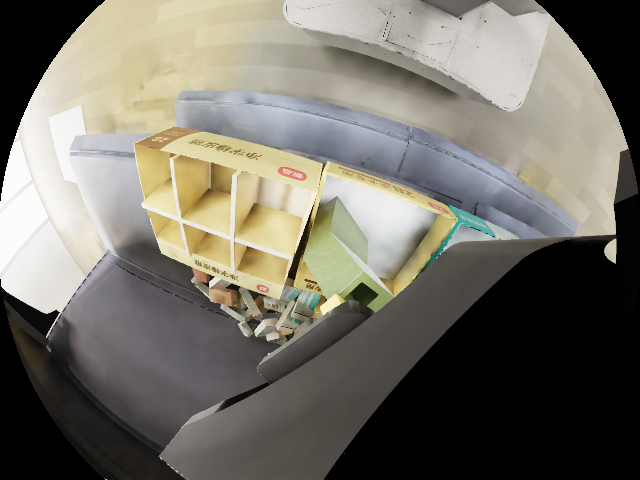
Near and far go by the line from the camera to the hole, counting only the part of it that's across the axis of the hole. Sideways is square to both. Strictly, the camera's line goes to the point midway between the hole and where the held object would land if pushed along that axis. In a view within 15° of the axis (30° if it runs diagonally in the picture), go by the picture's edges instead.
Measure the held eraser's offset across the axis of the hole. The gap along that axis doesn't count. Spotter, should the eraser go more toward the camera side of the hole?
No
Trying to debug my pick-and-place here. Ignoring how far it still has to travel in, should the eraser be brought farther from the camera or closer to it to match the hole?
Farther
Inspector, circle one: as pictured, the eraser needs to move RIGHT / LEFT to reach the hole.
Right
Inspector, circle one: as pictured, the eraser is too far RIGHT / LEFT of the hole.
Left
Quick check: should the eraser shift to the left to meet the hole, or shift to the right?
It should shift to the right.
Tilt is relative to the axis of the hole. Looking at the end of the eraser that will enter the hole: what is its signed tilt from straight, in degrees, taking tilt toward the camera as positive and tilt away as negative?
-15°
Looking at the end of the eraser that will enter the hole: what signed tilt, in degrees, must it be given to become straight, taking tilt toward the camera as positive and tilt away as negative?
15°
